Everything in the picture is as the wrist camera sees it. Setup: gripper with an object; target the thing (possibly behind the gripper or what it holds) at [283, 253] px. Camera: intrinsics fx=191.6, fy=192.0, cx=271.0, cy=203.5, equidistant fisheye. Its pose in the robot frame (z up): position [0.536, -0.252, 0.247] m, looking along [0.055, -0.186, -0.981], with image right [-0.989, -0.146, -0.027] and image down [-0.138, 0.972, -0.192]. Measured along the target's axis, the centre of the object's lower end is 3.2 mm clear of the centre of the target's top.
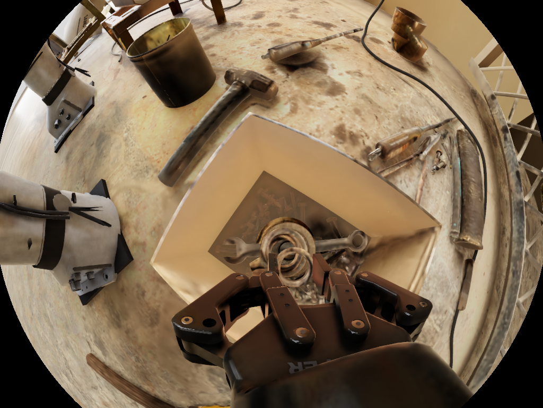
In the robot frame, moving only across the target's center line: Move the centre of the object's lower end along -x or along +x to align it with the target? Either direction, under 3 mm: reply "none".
+x

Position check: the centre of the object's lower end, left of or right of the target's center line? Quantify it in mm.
Right, 8.9 mm

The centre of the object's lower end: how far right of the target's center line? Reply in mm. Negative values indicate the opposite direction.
8.9

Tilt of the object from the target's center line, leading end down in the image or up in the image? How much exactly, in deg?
Hard to tell from this view: somewhere between 29.0° up and 9.0° down. I'd look again from closer, or from another side.

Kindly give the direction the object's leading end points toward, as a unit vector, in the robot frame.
[0.07, 0.02, -1.00]

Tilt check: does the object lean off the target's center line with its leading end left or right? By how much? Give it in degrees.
Can't tell exactly from this view: somewhere between 31.0° left and 6.0° right. A closer look or another angle would help.

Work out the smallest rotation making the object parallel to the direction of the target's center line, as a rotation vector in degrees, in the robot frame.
[-1, 4, 0]

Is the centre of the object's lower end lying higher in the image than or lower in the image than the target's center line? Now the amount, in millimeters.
Lower, 12.2 mm

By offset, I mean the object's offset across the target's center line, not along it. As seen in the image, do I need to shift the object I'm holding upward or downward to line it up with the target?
upward
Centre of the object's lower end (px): (293, 266)
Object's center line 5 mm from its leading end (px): (294, 267)
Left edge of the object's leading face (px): (273, 267)
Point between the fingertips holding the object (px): (294, 263)
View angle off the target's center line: 4.2°
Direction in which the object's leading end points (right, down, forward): [-0.04, 0.20, 0.98]
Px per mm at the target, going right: 1.1
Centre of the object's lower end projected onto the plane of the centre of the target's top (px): (293, 266)
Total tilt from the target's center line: 4.0°
